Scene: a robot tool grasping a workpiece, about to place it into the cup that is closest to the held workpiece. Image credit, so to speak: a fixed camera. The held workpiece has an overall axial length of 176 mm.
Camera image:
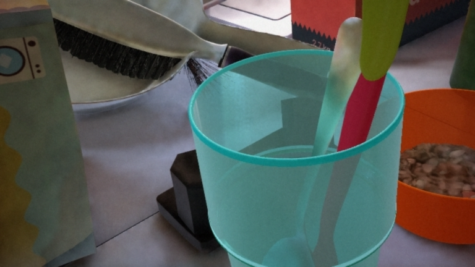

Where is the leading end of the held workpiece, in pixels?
(367, 80)
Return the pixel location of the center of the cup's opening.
(293, 96)
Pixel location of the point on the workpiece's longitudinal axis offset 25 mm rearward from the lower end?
(386, 17)
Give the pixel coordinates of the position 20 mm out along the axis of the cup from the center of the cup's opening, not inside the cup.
(291, 51)
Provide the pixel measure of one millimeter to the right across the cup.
2.5
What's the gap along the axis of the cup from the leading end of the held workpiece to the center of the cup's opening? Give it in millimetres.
6.0 mm
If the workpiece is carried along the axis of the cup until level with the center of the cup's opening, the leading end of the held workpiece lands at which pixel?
(367, 93)
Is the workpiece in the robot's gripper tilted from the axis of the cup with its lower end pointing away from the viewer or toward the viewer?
Toward
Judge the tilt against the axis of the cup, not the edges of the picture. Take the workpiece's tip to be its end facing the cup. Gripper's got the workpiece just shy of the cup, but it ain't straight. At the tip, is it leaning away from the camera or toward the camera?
Toward
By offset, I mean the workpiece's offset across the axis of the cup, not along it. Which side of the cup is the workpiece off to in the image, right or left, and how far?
Right, 28.8 mm
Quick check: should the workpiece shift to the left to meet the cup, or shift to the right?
It should shift to the left.
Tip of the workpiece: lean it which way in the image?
Right
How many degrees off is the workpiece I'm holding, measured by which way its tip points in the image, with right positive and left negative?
-15.1°
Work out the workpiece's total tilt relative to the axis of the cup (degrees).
17.5°
